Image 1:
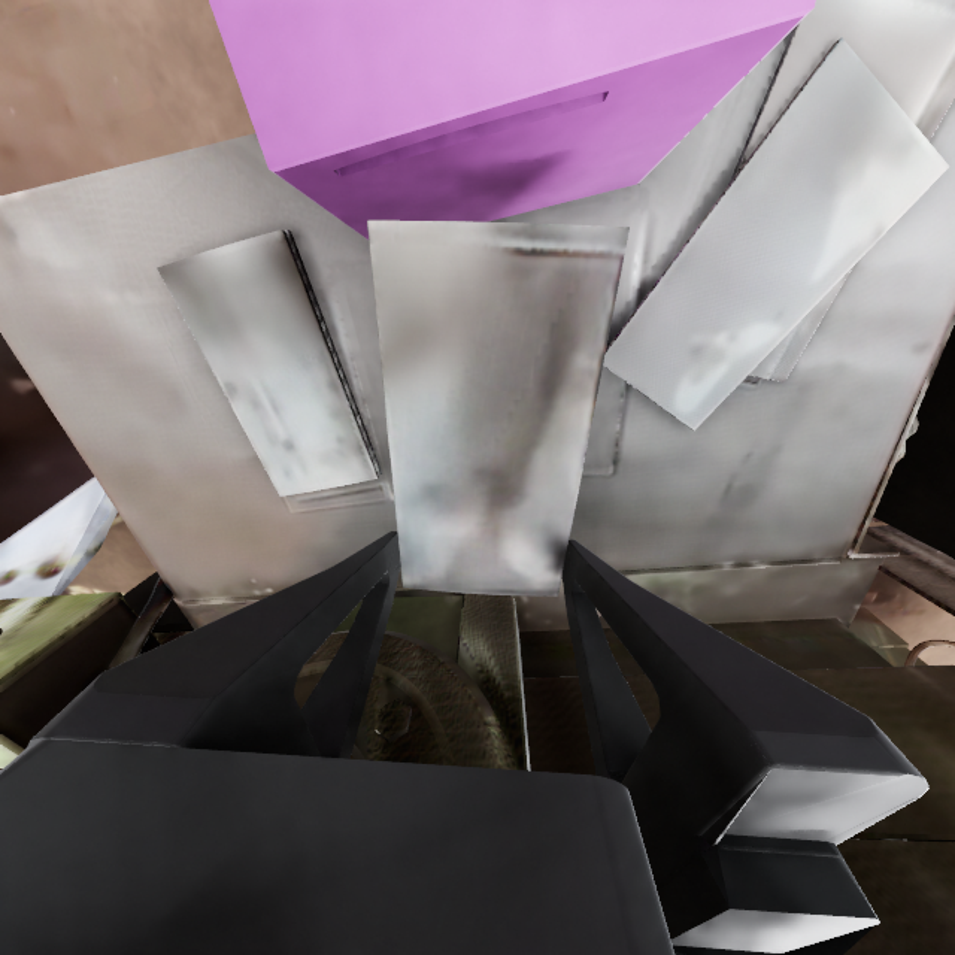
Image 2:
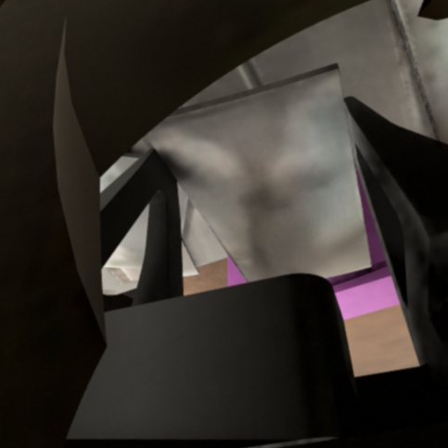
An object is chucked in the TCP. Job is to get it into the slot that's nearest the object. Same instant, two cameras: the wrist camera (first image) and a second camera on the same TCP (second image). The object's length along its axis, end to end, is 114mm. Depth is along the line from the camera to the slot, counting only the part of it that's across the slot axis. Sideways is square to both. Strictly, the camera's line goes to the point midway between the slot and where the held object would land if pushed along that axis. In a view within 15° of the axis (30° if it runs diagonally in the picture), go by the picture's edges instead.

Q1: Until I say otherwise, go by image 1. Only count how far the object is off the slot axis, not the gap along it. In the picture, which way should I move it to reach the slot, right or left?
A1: left
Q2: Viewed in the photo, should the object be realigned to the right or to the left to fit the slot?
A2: Left
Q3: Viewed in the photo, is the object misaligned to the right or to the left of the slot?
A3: Right
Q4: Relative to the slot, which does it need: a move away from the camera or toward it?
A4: away
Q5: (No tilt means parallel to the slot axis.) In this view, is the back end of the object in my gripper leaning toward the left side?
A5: Yes
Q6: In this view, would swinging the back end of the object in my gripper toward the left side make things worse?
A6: Yes
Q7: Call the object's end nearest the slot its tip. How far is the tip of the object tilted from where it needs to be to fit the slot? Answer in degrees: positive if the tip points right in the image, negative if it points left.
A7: +13°
